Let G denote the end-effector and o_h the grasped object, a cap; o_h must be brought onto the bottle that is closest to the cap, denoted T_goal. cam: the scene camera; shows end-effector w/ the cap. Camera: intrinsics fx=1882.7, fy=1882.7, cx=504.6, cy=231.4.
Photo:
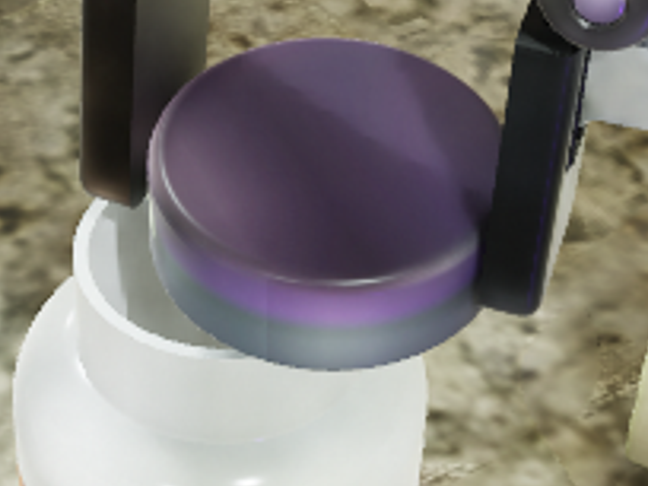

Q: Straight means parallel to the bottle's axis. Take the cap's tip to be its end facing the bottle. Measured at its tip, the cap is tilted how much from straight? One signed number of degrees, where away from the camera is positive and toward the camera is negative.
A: +3°
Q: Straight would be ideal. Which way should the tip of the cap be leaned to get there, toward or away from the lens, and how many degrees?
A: Toward the lens, 3°
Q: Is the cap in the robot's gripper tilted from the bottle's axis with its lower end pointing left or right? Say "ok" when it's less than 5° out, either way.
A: ok
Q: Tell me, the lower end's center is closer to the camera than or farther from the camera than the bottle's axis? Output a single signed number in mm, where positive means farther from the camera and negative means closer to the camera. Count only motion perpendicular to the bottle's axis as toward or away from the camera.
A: -2.4
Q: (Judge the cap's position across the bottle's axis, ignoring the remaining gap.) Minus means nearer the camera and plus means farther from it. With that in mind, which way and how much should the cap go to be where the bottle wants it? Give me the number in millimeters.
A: +2.4 mm
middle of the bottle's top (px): x=226, y=249
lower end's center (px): x=329, y=238
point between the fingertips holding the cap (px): x=333, y=213
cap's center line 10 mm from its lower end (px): x=333, y=174
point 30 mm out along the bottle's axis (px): x=229, y=40
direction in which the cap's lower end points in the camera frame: [-0.10, 0.69, 0.71]
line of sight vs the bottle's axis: 46°
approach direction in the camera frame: [-0.11, 0.73, 0.68]
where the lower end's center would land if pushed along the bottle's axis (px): x=327, y=268
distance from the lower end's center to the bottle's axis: 11.8 mm
